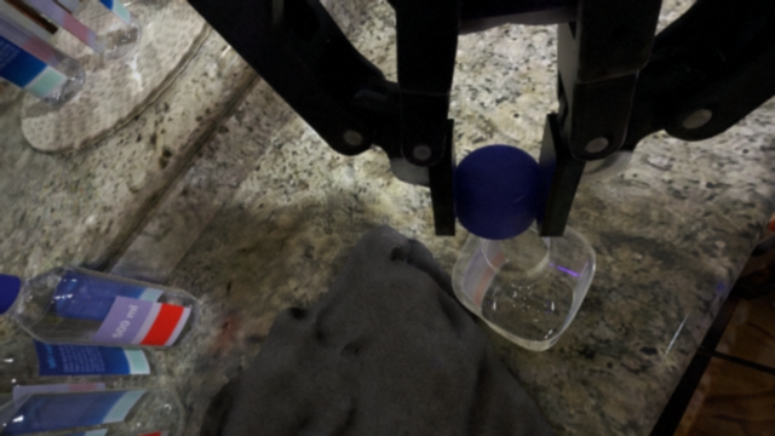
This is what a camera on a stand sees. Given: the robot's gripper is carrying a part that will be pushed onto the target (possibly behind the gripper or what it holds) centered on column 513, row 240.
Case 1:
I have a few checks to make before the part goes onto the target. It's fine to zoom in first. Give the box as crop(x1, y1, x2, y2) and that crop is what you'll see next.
crop(390, 100, 600, 310)
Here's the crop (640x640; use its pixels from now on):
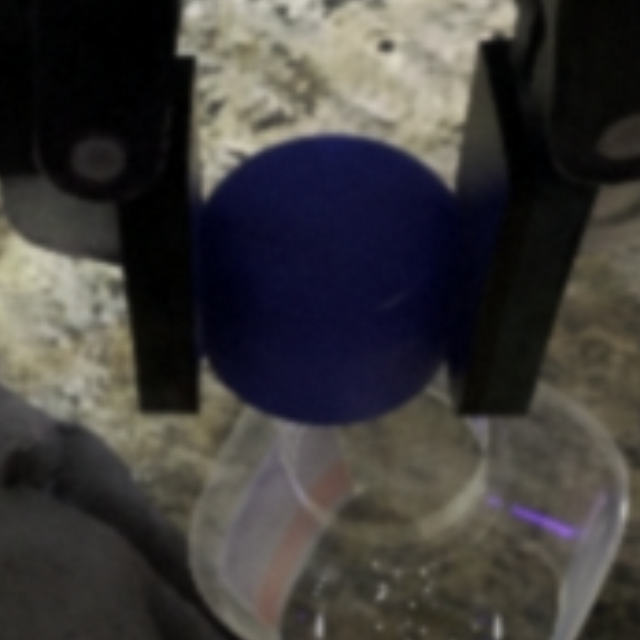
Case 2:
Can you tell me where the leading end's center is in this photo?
(321, 317)
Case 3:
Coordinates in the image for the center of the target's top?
(378, 426)
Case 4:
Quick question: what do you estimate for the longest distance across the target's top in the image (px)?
211 px
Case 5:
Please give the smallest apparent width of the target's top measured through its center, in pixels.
188 px
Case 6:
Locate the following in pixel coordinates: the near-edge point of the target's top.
(399, 524)
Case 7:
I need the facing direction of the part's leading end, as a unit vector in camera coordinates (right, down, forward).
[0.22, 0.50, 0.84]
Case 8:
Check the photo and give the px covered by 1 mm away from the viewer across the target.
7.5
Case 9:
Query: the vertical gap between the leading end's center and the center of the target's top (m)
0.0086 m
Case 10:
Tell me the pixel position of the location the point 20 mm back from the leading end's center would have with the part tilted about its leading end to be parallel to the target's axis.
(304, 246)
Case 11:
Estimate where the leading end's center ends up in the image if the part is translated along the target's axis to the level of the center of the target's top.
(327, 342)
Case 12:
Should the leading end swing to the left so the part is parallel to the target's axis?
No
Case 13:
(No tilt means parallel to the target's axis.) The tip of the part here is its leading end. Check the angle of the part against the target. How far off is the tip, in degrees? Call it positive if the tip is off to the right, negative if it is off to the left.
-8°
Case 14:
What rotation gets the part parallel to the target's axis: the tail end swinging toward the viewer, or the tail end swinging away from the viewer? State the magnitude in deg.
Toward, 7°
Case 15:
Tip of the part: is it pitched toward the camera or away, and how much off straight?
Toward, 7°
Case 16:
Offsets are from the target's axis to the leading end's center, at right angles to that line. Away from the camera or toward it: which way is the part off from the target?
away
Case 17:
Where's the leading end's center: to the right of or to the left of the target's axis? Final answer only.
Left
